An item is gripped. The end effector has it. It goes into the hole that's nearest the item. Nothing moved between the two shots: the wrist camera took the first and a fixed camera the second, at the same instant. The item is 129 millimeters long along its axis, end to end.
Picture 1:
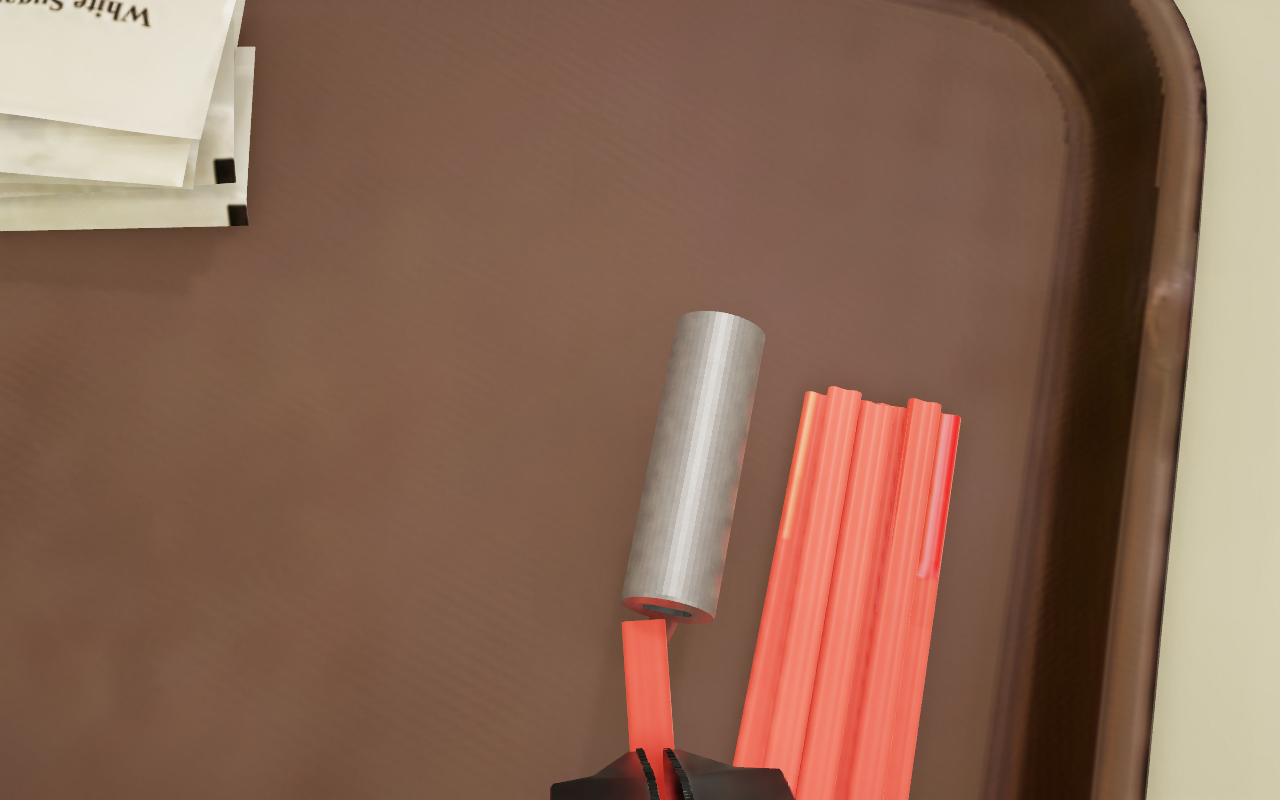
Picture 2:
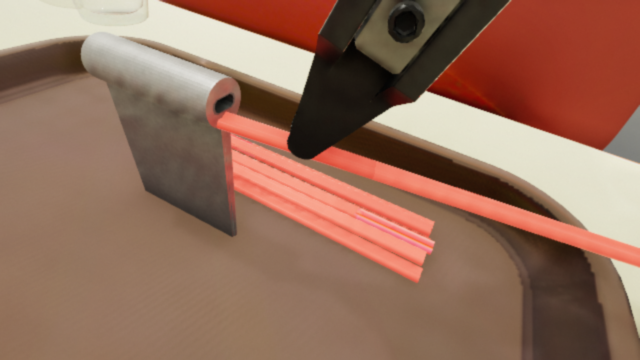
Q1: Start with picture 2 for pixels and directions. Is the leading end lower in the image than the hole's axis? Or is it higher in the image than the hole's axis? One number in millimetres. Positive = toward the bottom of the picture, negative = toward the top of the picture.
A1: 4.3
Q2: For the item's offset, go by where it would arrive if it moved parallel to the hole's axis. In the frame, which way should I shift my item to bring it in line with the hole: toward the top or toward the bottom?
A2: top
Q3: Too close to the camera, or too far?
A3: Too close.
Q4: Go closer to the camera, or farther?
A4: Farther.
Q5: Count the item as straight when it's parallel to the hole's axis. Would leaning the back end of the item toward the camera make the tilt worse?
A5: No
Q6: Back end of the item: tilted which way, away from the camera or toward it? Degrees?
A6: Away from the camera, 16°
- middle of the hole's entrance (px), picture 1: (667, 610)
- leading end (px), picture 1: (643, 620)
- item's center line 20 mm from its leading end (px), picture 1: (652, 756)
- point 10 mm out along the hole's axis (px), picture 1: (654, 676)
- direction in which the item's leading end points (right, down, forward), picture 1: [-0.07, -0.97, 0.22]
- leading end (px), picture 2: (222, 119)
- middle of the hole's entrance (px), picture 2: (224, 103)
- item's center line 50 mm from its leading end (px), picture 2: (398, 178)
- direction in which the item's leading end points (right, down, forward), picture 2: [-0.95, -0.31, 0.00]
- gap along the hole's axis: 1.6 mm
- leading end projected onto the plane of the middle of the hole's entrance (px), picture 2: (217, 117)
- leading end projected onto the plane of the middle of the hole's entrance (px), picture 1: (645, 610)
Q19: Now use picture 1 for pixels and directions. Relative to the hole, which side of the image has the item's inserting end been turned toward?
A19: Left
